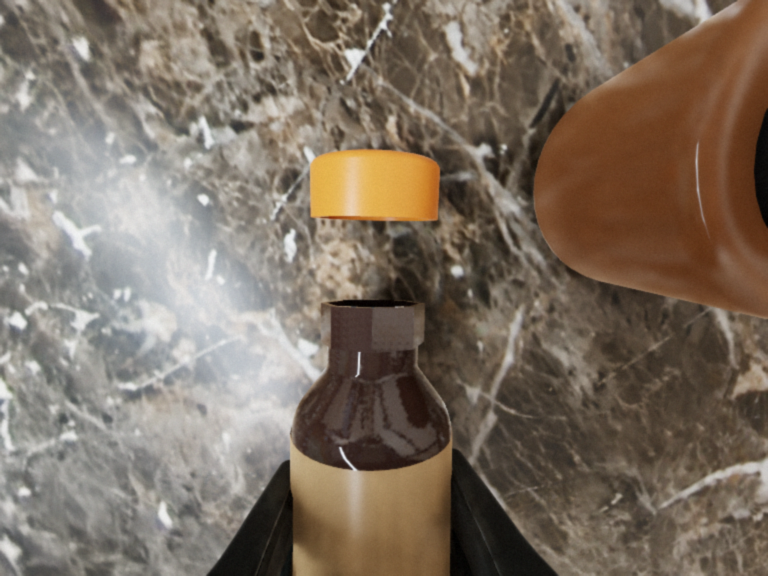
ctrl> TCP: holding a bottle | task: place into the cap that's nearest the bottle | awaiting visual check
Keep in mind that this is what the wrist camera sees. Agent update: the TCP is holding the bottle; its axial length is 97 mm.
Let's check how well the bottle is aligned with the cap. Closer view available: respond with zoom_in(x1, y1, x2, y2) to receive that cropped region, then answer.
zoom_in(120, 106, 590, 576)
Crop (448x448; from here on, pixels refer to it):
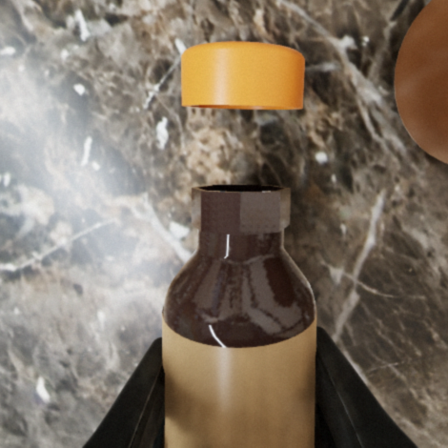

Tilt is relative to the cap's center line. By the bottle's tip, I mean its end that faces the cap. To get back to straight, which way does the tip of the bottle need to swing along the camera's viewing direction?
Toward the camera

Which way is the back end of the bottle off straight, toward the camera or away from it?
Toward the camera, by 8°.

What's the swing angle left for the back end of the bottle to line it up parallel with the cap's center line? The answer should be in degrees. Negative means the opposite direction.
0

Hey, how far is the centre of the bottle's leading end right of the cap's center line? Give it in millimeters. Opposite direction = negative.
0

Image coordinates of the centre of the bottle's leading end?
[241, 187]

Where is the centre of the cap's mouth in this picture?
[242, 107]

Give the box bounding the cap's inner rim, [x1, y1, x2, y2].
[190, 105, 295, 109]

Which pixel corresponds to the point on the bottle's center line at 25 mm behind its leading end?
[240, 275]

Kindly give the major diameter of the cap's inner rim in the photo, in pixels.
105

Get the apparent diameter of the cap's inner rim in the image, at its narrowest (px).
4

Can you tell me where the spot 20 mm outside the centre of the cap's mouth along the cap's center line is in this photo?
[241, 178]

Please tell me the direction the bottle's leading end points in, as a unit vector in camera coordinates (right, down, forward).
[0.01, -1.00, -0.04]

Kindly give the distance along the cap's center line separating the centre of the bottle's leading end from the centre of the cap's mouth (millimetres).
22

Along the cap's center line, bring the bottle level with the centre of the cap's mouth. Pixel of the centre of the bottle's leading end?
[242, 107]

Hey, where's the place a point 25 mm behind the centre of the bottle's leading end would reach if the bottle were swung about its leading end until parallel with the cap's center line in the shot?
[239, 270]

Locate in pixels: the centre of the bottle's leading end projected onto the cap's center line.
[241, 185]
